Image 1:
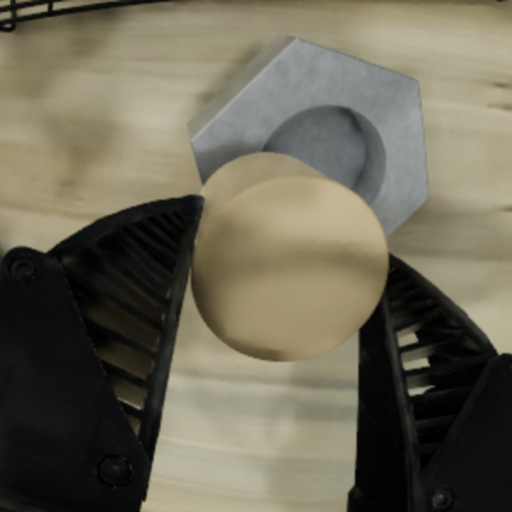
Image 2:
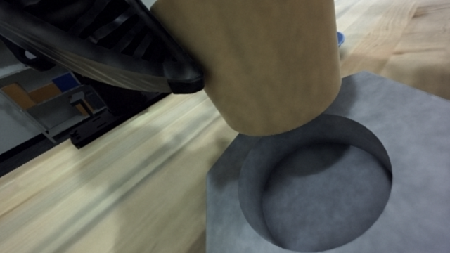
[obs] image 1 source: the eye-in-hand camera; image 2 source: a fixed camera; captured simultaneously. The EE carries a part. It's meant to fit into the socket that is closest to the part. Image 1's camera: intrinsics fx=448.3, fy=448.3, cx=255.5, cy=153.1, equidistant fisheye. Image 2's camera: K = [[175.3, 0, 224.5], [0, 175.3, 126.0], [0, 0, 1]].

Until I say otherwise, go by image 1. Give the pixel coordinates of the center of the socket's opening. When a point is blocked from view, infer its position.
[324, 173]
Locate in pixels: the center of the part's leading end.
[264, 223]
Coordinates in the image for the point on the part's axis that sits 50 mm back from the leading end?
[289, 268]
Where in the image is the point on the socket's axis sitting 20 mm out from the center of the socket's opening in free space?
[340, 190]
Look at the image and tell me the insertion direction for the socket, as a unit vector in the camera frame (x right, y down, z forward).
[-0.19, -0.30, 0.93]
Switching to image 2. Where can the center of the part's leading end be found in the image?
[274, 93]
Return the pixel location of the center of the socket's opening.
[295, 167]
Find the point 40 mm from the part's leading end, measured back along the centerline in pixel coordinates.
[242, 11]
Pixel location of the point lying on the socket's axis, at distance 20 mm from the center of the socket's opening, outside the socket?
[272, 140]
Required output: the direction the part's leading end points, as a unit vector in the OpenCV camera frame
[0.47, 0.66, 0.59]
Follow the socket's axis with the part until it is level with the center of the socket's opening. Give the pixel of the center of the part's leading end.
[290, 116]
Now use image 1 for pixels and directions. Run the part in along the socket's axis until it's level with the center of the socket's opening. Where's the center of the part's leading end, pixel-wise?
[255, 205]
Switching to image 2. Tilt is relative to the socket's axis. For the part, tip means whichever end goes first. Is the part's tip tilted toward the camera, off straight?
No.
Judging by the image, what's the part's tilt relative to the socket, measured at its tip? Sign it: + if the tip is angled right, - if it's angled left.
-10°
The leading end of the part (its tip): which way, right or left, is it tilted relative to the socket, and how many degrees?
Left, 10°
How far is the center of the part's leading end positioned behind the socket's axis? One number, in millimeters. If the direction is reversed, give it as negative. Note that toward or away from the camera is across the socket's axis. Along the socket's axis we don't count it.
30.7
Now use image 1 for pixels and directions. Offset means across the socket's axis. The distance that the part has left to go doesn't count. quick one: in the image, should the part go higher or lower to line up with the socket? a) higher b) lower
a
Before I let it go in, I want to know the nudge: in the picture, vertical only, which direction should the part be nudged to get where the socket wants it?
Up
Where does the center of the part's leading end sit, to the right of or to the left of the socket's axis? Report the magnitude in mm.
Left, 30.8 mm
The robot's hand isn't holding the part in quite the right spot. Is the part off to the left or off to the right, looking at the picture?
It's off to the left.
